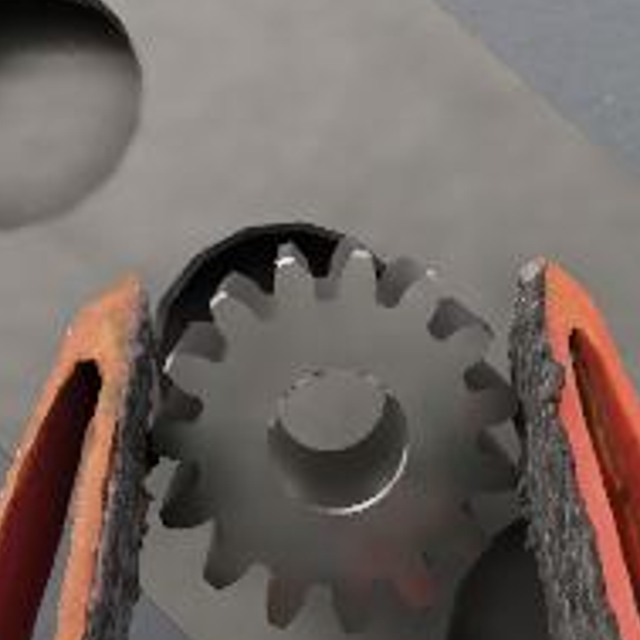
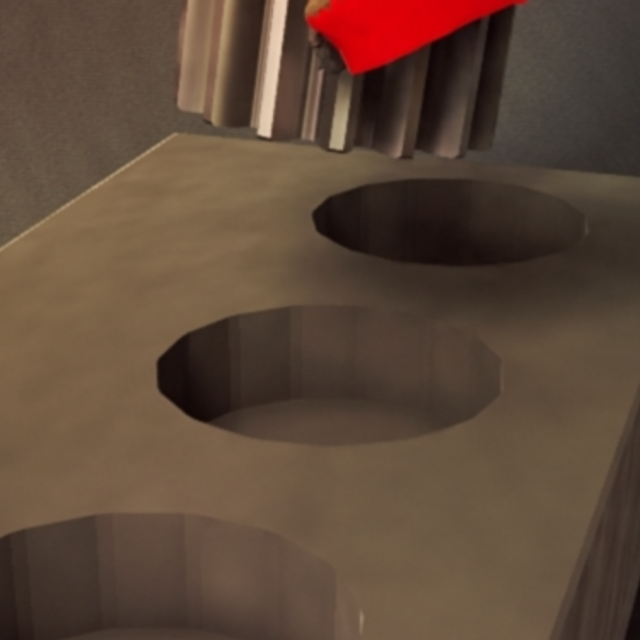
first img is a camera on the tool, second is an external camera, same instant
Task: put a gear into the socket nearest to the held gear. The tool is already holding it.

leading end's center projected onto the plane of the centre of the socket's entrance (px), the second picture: (331, 347)
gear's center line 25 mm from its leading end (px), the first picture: (338, 440)
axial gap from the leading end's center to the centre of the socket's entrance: 32.0 mm
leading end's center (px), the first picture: (329, 393)
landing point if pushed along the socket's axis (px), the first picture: (325, 382)
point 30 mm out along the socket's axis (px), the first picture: (282, 368)
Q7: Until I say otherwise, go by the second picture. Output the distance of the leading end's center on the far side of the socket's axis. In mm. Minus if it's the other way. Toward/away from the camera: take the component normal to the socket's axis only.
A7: 7.3
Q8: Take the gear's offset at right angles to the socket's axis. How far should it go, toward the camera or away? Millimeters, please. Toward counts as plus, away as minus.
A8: +7.3 mm
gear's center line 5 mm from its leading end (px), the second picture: (338, 81)
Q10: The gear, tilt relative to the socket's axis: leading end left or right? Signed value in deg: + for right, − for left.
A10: -8
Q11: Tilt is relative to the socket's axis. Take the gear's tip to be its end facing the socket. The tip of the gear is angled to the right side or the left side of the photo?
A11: It is angled to the left side.
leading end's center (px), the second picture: (332, 120)
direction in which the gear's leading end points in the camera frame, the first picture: [-0.08, 0.08, 0.99]
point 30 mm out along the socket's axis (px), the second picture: (332, 151)
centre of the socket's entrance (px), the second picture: (330, 368)
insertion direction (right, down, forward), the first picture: [-0.06, 0.23, 0.97]
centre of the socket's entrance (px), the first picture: (285, 363)
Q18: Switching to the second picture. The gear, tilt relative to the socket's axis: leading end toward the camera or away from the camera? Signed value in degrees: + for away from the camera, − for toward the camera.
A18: -5
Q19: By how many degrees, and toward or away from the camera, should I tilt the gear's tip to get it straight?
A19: 5 degrees, away from the camera.
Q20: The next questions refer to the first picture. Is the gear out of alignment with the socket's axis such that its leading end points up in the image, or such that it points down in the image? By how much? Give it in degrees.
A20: up, 9°
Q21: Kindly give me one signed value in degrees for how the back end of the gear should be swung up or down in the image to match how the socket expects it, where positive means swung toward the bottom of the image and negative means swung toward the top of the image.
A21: -9°
